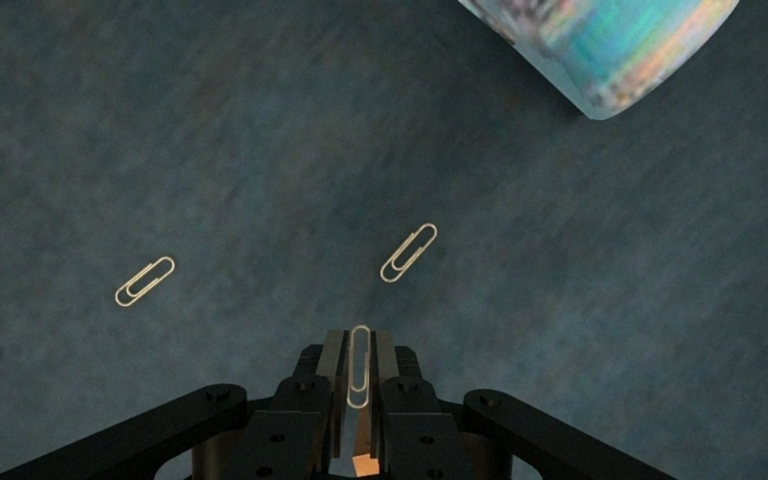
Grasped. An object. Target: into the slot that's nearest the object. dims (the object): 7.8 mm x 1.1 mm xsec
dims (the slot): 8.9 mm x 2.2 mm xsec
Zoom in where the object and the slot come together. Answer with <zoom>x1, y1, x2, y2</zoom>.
<zoom>240, 270, 450, 480</zoom>
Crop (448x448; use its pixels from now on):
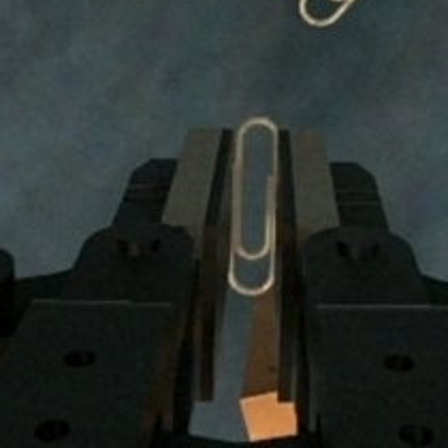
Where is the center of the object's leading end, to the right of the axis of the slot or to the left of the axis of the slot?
left
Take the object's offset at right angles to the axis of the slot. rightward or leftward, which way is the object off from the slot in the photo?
leftward
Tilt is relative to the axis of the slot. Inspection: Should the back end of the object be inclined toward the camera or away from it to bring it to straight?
The back end should be inclined 3° away from the camera.
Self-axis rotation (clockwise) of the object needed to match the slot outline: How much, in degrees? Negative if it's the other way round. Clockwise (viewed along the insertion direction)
3
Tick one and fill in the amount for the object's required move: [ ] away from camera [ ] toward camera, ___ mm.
Away from camera, 5 mm
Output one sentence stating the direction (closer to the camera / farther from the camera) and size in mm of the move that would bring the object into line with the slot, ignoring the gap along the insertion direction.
Move it 5 mm farther from the camera.
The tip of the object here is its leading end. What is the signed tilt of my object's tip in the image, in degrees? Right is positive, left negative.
-16°
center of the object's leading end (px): (251, 295)
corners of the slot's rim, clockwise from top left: (263, 367), (316, 356), (316, 364), (262, 375)
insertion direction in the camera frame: [0.24, 0.96, 0.16]
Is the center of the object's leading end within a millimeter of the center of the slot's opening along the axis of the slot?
no
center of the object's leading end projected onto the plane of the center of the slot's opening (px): (276, 387)
